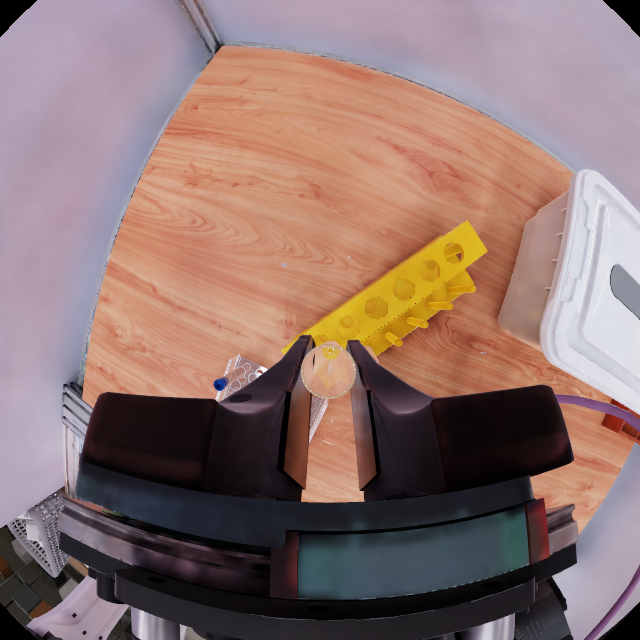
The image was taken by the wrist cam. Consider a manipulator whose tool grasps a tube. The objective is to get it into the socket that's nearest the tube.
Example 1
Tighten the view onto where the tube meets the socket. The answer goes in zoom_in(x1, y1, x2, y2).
zoom_in(270, 310, 370, 410)
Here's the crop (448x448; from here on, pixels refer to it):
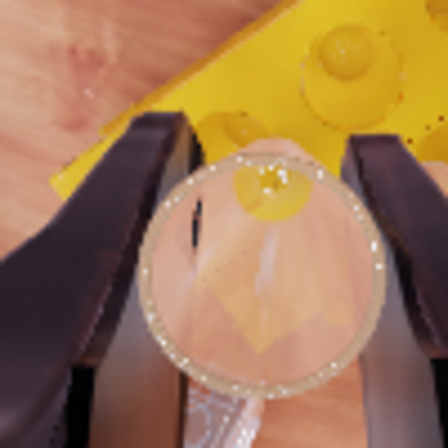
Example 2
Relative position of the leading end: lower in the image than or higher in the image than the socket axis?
lower
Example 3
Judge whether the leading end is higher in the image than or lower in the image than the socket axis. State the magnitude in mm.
lower, 3 mm
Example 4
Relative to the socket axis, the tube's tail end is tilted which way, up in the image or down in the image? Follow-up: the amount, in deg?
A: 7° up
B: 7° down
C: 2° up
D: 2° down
A
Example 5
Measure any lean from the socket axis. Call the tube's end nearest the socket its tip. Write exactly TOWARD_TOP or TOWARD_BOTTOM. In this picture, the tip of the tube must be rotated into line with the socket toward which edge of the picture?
TOWARD_TOP
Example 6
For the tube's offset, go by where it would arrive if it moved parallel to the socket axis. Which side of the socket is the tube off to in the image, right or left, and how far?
Right, 10 mm
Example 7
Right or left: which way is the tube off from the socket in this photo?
It's off to the right.
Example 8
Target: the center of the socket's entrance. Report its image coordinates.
[228, 163]
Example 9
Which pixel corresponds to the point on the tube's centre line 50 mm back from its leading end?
[271, 191]
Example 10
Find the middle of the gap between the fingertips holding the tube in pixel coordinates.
[265, 114]
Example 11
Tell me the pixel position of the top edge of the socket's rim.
[228, 111]
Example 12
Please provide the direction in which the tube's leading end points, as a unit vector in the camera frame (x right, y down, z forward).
[0.04, 0.06, 1.00]
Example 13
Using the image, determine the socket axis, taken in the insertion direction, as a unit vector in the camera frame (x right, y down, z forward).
[0.07, -0.06, 1.00]
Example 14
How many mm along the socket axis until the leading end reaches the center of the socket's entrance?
Can't tell exactly when looking along the axis: probably 0 to 20 mm. A look from the side would settle it.
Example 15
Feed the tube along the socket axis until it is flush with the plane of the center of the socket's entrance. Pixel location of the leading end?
[273, 176]
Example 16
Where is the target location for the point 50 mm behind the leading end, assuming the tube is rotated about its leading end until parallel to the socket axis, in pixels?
[262, 227]
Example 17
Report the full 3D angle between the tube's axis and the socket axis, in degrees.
7°
